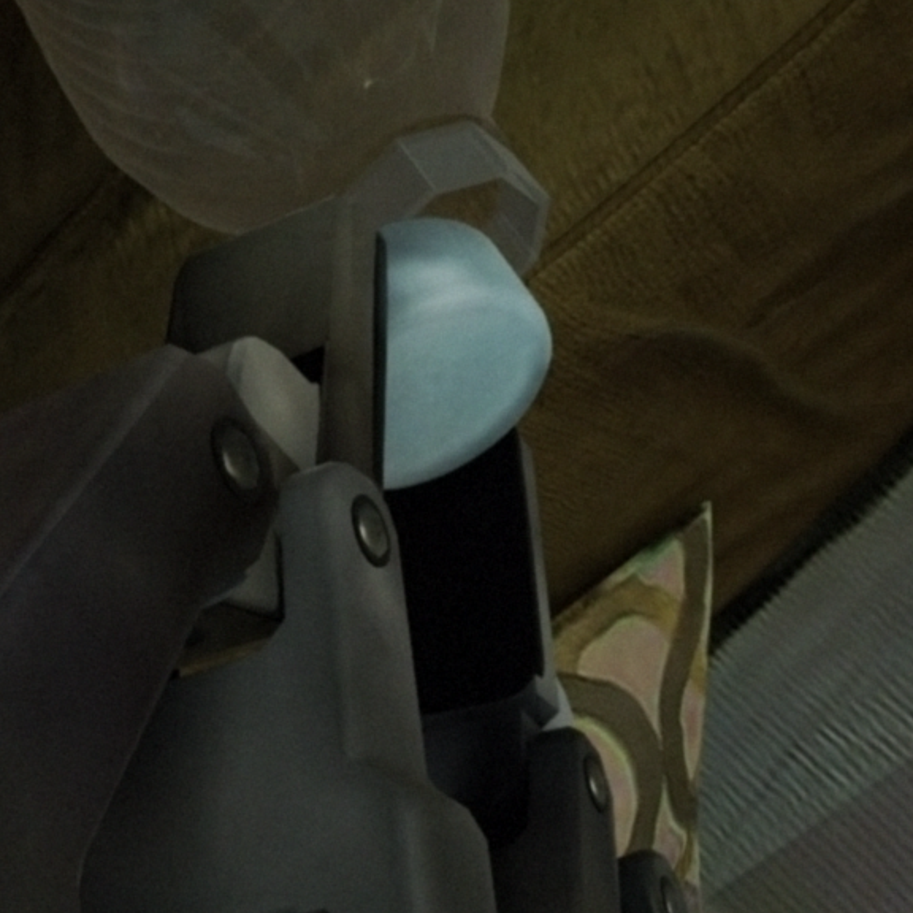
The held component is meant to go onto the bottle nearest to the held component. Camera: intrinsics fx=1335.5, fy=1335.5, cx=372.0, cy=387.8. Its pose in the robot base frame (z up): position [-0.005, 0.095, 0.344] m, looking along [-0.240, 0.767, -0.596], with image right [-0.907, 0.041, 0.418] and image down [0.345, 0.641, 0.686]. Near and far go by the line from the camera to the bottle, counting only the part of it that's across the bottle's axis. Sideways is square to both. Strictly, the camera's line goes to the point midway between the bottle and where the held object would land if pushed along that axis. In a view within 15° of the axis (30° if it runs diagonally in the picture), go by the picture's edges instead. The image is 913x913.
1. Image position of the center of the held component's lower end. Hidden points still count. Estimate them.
[384, 322]
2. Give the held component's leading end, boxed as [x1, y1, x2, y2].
[260, 215, 503, 417]
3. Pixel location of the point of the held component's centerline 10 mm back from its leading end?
[422, 383]
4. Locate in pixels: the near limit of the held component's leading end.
[329, 249]
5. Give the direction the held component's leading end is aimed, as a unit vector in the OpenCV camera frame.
[-0.41, -0.69, 0.60]
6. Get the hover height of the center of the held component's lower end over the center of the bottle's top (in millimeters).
4.1 mm
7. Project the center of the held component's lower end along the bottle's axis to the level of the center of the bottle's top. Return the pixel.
[369, 298]
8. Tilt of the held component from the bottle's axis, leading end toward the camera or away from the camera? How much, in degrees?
Away, 1°
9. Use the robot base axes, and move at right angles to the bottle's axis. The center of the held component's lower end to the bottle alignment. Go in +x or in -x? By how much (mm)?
-x, 11.6 mm
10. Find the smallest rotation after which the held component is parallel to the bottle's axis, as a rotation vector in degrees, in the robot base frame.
[0, -1, 0]
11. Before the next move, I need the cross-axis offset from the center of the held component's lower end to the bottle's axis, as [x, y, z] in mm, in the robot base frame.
[-11.6, -1.8, 0.0]
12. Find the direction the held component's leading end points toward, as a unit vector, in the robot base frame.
[-0.01, 0.00, -1.00]
